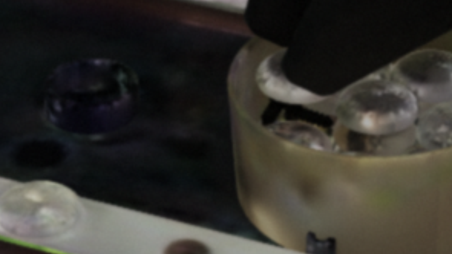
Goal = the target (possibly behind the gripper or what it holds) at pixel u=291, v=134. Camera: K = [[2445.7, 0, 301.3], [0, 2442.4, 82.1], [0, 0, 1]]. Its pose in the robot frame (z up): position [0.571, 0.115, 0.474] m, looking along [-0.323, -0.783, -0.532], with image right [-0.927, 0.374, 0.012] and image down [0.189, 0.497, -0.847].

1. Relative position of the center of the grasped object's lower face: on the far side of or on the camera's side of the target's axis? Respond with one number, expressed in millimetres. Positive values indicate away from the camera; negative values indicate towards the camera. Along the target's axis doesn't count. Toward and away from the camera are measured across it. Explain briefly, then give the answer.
Bottom at (299, 81), target at (291, 134)
Gap along the axis ≈ 10.6 mm
Pushed straight on, it lands at (298, 129)
Its miss has a component of 5.2 px away from the camera
Scale that way ≈ 2.96 px/mm
Offset = 5.2 / 2.96 = 1.8 mm
=> 1.8
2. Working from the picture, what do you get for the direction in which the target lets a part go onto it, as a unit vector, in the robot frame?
[0.00, 0.00, -1.00]
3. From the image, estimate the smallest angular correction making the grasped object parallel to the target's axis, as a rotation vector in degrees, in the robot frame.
[1, -1, 0]
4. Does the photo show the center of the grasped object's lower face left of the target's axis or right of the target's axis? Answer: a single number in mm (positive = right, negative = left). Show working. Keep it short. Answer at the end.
Bottom at (299, 81), target at (291, 134)
Gap along the axis ≈ 10.6 mm
Pushed straight on, it lands at (298, 129)
Its miss has a component of 6.7 px right
Scale that way ≈ 5.41 px/mm
Offset = 6.7 / 5.41 = 1.2 mm
=> 1.2
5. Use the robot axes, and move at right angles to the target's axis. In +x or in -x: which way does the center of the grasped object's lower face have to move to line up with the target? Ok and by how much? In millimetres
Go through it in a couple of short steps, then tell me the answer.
Move right ≈ -1.2 mm, along [-0.93, 0.38, 0.00]
Move away from the camera ≈ -1.8 mm, along [-0.38, -0.93, 0.00]
x: -1.2 × -0.93 + -1.8 × -0.38 = 1.8 mm
=> 1.8 mm +x
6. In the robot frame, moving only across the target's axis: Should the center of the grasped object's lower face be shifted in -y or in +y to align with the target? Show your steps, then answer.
Move right ≈ -1.2 mm, along [-0.93, 0.38, 0.00]
Move away from the camera ≈ -1.8 mm, along [-0.38, -0.93, 0.00]
y: -1.2 × 0.38 + -1.8 × -0.93 = 1.2 mm
=> +y
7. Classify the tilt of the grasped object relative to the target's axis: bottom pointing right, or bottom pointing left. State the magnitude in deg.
0°
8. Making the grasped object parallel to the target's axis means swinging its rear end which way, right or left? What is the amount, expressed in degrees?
0°
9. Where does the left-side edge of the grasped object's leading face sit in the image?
(255, 80)
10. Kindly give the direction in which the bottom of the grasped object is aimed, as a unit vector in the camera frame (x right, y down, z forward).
[0.00, 0.84, 0.54]
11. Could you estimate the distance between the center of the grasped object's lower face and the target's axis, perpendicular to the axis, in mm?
2.1
